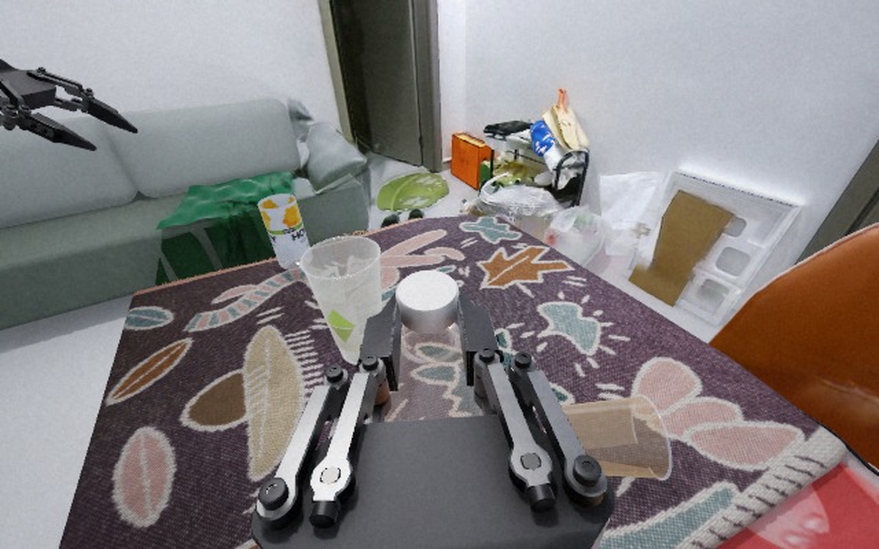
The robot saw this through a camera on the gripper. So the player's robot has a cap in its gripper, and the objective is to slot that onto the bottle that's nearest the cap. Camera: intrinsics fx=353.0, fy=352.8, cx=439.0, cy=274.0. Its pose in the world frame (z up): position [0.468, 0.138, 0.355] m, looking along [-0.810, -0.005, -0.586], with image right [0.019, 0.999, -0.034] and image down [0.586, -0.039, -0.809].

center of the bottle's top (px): (429,335)
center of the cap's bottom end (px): (428,310)
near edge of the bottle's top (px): (431,361)
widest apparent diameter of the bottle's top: 65 px
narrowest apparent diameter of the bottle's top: 47 px
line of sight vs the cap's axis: 44.1°
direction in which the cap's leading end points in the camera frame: [0.04, 0.76, 0.65]
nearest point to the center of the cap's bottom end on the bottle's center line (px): (428,310)
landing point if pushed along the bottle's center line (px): (430,336)
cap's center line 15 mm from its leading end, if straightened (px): (427,288)
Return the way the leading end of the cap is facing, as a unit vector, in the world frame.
[-0.08, 0.00, -1.00]
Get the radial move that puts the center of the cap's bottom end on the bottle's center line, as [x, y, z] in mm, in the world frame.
[-0.3, -0.4, 0.0]
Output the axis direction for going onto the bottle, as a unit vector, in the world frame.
[0.00, 0.00, -1.00]
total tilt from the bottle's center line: 4.4°
